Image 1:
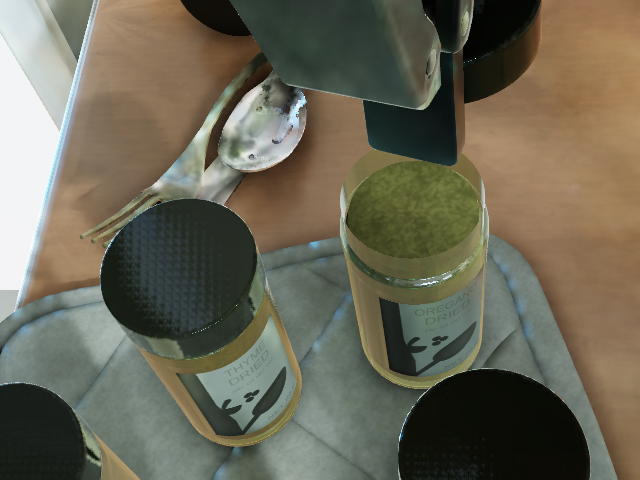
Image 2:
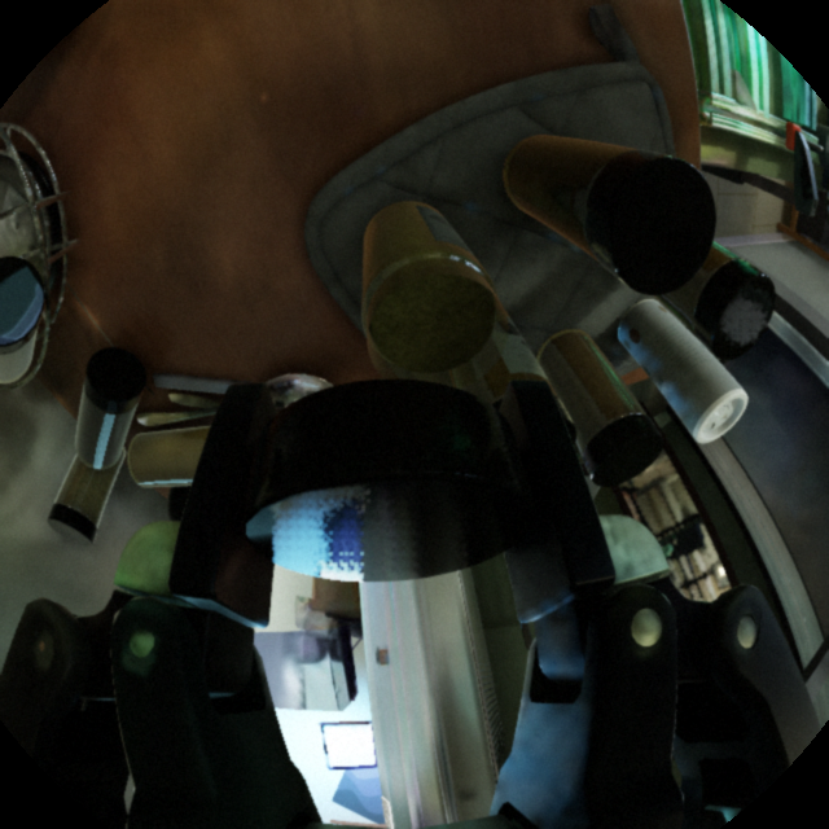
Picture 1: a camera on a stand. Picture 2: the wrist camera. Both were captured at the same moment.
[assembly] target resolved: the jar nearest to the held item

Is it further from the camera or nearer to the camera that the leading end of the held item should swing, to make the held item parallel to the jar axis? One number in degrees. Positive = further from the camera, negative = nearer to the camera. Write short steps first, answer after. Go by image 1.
Leading end at (447, 37)
10 mm back along its center line: (444, 6)
If it were straight, that would be at (447, 6)
The difference has a component of 1.0 px further from the camera
At about 3.12 px/mm, that's 1.0 / 3.12 = 0.3 mm
Its back end leans asin(0.3 / 10) = 2° that way, so its leading end points nearer to the camera
=> +2
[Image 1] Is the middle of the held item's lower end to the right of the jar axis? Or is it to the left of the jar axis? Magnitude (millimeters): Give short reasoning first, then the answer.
Leading end at (447, 37), jar at (412, 213)
Gap along the axis ≈ 54.8 mm
Pushed straight on, it lands at (448, 171)
Its miss has a component of 37.2 px to the right
Scale that way ≈ 3.5 px/mm
Offset = 37.2 / 3.5 = 10.6 mm
=> 10.6 mm right
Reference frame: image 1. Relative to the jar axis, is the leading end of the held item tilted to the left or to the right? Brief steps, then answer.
Leading end at (447, 37)
10 mm back along its center line: (444, 6)
If it were straight, that would be at (447, 6)
The difference has a component of 2.7 px to the left
At about 4.38 px/mm, that's 2.7 / 4.38 = 0.6 mm
Its back end leans asin(0.6 / 10) = 3° that way, so its leading end points to the right
=> right
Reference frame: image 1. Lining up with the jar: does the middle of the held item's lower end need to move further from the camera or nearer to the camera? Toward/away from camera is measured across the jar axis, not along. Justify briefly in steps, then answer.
Image 1: leading end at (447, 37), jar at (412, 213)
Image 2: leading end at (386, 472), jar at (434, 324)
Let g be the gap along the axis, d the offset away from image 1's camera, and s the offset to the right in image 1
s ≈ 10.6 mm
In image 1 it looks 41.5 mm out along the axis: 0.55 g + 0.84 d - 0.03 s = 41.5
In image 2 it looks -14.5 mm across the axis (right is positive): -1.0 d - 0.04 s = -14.5
Solving: g = 54.5 mm, d = 14.1 mm
=> nearer
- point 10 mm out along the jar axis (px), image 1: (411, 193)
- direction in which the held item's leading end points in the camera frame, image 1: [0.18, 0.55, 0.82]
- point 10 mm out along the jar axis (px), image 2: (440, 343)
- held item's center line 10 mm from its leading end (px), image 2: (389, 527)
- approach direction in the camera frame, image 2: [-0.11, -0.71, 0.69]
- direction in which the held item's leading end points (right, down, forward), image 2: [-0.10, -0.76, 0.64]
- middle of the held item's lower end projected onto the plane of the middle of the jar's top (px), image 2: (376, 310)
